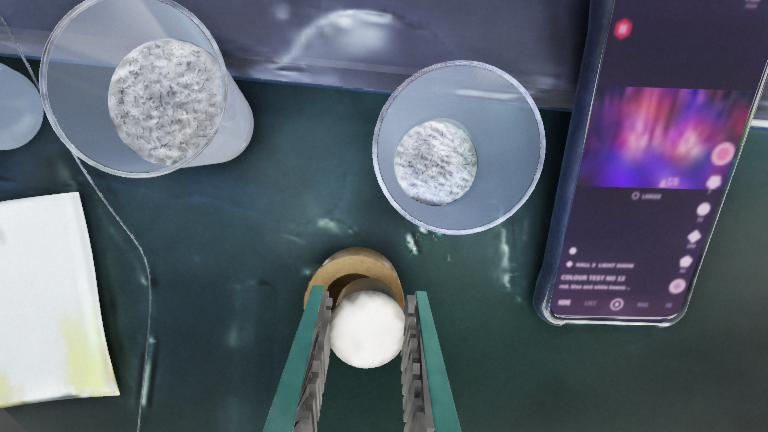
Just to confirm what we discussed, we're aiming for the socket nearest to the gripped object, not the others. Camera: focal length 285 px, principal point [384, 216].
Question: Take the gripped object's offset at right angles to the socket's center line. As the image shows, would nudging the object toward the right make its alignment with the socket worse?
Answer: Yes
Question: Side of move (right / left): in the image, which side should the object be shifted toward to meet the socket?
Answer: Left
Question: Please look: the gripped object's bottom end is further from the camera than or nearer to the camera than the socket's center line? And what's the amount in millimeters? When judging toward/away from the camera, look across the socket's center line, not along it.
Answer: 0.9 mm nearer
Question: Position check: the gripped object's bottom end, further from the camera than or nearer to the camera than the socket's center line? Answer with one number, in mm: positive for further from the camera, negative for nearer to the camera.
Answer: -0.9
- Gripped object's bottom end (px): [367, 307]
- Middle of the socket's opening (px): [354, 305]
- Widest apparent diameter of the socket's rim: 65 px
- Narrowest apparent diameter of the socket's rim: 63 px
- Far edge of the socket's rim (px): [350, 336]
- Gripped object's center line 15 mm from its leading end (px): [367, 322]
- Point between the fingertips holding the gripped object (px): [367, 311]
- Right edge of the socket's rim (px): [386, 308]
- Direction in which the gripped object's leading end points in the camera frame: [-0.05, -0.09, 0.99]
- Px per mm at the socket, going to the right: 2.2
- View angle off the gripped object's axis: 23 degrees
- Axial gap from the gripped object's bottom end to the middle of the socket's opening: 3.2 mm
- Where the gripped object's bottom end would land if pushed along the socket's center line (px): [367, 304]
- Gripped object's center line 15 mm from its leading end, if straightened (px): [366, 320]
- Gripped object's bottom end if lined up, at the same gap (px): [353, 307]
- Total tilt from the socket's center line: 3 degrees
